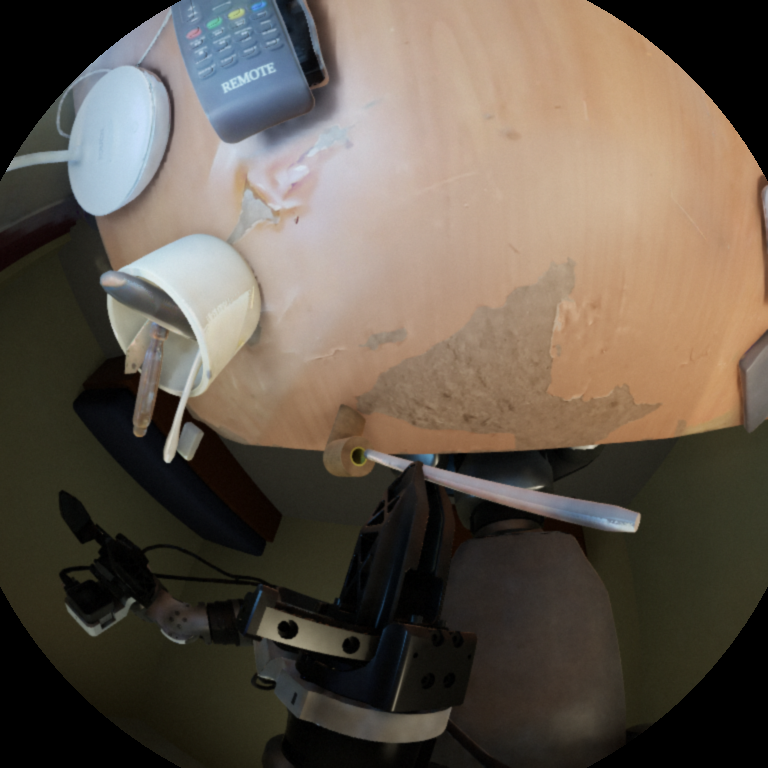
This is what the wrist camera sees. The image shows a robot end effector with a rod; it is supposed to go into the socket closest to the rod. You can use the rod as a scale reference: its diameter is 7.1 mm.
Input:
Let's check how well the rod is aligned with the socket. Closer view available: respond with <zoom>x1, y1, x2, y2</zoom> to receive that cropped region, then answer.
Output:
<zoom>320, 400, 420, 500</zoom>
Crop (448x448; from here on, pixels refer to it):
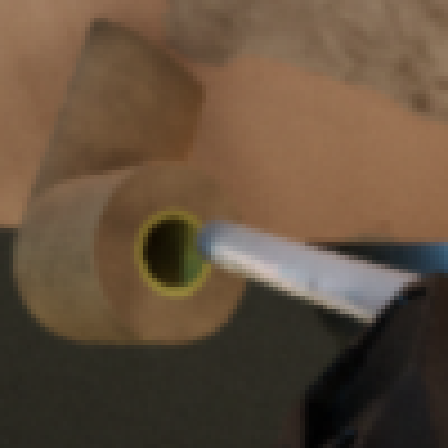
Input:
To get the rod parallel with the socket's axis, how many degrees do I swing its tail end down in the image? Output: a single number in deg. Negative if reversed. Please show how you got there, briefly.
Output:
Leading end at [217, 241]
50 mm back along its center line: [370, 292]
If it were straight, that would be at [430, 216]
The difference has a component of 67.5 px down in the image
At about 8.05 px/mm, that's 67.5 / 8.05 = 8.4 mm
Its tail end leans asin(8.4 / 50) = 10° that way, so its leading end points up in the image
Answer: -10
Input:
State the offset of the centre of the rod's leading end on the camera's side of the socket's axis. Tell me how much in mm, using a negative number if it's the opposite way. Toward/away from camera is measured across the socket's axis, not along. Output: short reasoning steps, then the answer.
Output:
Leading end at [217, 241], socket at [174, 252]
Gap along the axis ≈ 2.6 mm
Pushed straight in, it lands at [208, 242]
Its miss has a component of 34.4 px away from the camera
Scale that way ≈ 5.51 px/mm
Offset = 34.4 / 5.51 = 6.2 mm
Answer: -6.2
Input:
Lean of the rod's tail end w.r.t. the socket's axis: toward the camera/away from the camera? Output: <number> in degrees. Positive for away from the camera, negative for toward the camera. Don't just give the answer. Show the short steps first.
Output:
Leading end at [217, 241]
50 mm back along its center line: [370, 292]
If it were straight, that would be at [430, 216]
The difference has a component of 60.4 px toward the camera
At about 6.23 px/mm, that's 60.4 / 6.23 = 9.7 mm
Its tail end leans asin(9.7 / 50) = 11° that way, so its leading end points away from the camera
Answer: -11
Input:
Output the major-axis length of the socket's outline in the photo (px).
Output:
72 px
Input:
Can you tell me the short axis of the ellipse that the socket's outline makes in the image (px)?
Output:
62 px
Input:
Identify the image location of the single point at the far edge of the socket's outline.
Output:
[205, 249]
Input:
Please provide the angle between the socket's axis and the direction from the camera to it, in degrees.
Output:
31°
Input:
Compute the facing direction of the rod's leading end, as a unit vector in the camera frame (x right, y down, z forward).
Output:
[-0.42, 0.09, 0.90]
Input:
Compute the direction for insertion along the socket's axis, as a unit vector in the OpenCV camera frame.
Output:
[-0.57, 0.25, 0.78]
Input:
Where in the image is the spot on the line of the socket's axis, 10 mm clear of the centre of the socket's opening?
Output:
[209, 249]
